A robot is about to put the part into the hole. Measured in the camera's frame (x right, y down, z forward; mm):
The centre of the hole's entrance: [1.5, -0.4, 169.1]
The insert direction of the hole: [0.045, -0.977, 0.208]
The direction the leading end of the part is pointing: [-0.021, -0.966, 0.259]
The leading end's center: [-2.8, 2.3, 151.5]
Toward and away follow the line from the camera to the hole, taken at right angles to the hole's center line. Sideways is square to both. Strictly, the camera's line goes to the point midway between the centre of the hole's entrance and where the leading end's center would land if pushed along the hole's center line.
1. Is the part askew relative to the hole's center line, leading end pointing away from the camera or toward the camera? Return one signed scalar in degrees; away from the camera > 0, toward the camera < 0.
3

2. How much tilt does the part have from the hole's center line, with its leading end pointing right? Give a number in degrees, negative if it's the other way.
-4

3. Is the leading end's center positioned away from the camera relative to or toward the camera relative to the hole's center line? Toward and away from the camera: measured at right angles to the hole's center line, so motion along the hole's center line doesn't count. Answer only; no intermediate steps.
toward

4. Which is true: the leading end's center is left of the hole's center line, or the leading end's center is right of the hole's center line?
left
